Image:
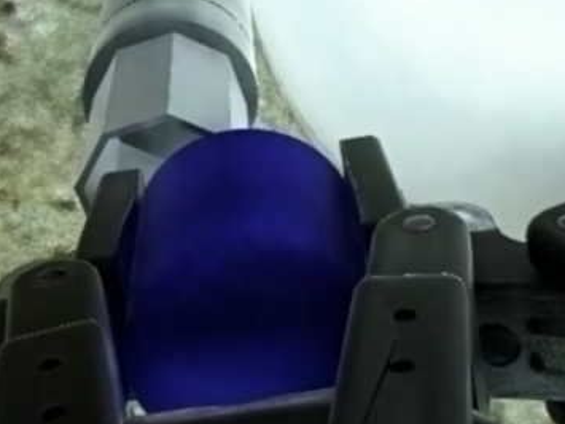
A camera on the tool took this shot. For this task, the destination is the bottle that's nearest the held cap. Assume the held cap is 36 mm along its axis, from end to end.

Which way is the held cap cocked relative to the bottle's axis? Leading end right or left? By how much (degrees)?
1 degree right
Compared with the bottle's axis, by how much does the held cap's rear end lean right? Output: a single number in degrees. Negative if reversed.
-1
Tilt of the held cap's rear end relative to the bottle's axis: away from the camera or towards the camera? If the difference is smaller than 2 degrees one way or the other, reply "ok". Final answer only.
ok
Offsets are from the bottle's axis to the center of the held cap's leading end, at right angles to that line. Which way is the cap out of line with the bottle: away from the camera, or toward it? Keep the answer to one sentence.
It is out of line away from the camera.
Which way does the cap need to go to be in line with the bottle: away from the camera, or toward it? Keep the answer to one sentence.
It needs to go toward the camera.
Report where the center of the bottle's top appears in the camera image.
(164, 193)
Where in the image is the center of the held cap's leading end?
(246, 225)
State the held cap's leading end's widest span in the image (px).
217
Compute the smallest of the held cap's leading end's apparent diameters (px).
186
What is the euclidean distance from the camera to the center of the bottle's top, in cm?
18.1 cm
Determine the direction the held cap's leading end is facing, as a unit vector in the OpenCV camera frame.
[-0.02, -0.34, 0.94]
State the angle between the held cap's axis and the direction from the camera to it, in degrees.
34
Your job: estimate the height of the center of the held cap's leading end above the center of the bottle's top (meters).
0.0077
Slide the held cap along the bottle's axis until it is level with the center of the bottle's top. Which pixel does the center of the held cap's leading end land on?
(245, 199)
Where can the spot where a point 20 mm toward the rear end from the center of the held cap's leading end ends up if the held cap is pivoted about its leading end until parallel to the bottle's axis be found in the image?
(252, 305)
